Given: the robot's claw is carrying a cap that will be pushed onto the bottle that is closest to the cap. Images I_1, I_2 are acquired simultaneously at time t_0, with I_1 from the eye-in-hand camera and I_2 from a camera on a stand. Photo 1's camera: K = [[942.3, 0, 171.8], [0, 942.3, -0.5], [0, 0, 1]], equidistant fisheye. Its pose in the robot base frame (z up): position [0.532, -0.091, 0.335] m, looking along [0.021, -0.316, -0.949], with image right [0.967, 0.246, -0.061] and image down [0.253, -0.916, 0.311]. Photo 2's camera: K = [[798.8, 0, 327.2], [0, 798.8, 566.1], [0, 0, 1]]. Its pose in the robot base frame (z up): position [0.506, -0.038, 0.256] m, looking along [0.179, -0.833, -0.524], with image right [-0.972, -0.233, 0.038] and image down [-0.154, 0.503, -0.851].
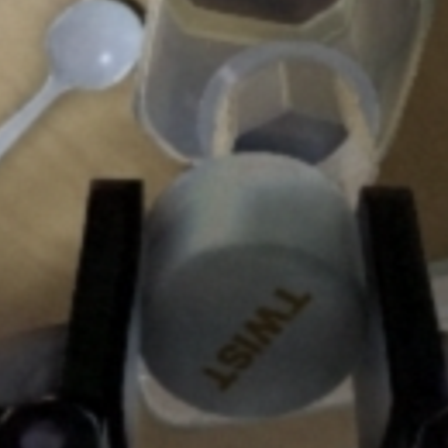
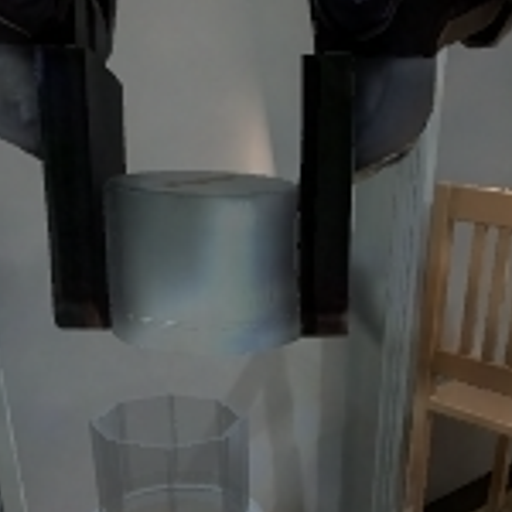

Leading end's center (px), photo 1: (249, 248)
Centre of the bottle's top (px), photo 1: (295, 179)
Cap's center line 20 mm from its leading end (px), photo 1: (251, 332)
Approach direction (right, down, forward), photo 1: [0.06, -0.31, 0.95]
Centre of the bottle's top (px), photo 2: (169, 417)
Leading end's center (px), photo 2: (211, 325)
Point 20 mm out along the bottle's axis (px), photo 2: (161, 297)
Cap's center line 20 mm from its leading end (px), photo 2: (206, 193)
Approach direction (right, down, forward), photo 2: [-0.04, 0.85, 0.52]
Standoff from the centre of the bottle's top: 15.0 mm
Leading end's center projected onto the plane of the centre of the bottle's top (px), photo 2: (214, 412)
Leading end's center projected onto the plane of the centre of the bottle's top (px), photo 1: (248, 196)

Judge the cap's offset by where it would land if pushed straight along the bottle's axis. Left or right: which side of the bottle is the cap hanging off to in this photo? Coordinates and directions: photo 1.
left

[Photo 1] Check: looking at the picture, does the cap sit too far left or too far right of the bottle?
Too far left

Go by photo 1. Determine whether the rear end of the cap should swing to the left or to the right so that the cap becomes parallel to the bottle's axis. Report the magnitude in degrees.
0°

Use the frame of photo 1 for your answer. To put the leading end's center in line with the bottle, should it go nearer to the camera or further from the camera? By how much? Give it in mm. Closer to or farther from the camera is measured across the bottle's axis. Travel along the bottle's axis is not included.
Nearer, 2.5 mm

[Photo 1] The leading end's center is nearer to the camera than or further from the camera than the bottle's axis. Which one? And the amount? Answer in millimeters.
Further, 2.5 mm
